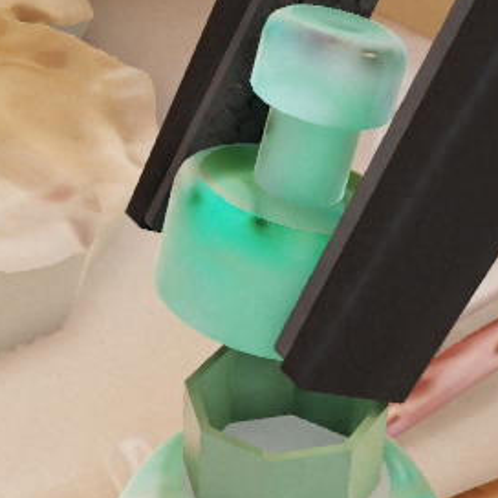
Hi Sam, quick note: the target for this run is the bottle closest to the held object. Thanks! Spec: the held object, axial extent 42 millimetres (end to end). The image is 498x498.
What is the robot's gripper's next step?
Swing the held object's upper end 11° left and 7° closer to the camera, pivoting on its leading end. Move the held object 3.4 mm right and 13.6 mm closer to the camera. Then slide it straight on.
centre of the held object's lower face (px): (266, 300)
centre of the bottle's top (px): (285, 393)
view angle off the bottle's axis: 51°
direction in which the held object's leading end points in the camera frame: [-0.25, 0.89, 0.39]
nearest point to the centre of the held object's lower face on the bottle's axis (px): (287, 358)
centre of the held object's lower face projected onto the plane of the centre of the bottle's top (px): (265, 333)
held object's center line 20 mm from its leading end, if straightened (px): (273, 179)
